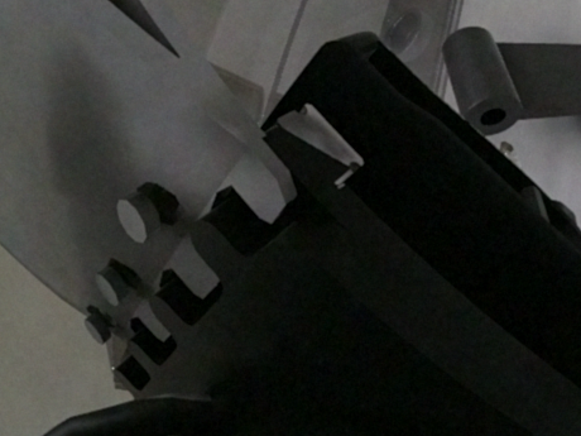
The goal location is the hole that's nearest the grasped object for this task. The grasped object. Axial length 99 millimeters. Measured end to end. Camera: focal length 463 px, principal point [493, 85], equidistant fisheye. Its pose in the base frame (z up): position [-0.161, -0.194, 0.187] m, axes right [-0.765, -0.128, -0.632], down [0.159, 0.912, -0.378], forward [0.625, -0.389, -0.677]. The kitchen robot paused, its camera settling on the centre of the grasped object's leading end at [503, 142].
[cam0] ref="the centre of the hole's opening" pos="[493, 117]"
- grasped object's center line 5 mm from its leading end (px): [506, 151]
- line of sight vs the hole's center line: 53°
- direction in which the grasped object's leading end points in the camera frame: [-0.26, -0.62, 0.74]
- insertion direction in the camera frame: [-0.27, -0.71, 0.65]
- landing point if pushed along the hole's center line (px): [497, 127]
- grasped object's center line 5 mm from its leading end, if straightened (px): [506, 152]
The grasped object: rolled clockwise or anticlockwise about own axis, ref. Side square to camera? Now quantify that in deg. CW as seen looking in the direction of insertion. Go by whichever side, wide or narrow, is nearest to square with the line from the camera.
Unclear from this view: somewhere between 31° clockwise and 1° anticlockwise. I'd look again from closer, or from another side.
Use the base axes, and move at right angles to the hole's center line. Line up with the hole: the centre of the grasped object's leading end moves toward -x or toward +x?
-x
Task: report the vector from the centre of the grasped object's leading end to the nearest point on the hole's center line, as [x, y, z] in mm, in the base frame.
[-2.9, -1.7, 6.9]
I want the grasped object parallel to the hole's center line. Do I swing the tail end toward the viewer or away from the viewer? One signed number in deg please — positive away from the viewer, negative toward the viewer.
7
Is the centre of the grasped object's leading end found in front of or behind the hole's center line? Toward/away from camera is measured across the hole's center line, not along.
behind
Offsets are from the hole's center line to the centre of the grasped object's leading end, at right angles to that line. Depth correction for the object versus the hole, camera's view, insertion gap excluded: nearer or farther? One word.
nearer
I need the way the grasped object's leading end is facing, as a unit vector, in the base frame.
[0.56, -0.82, -0.10]
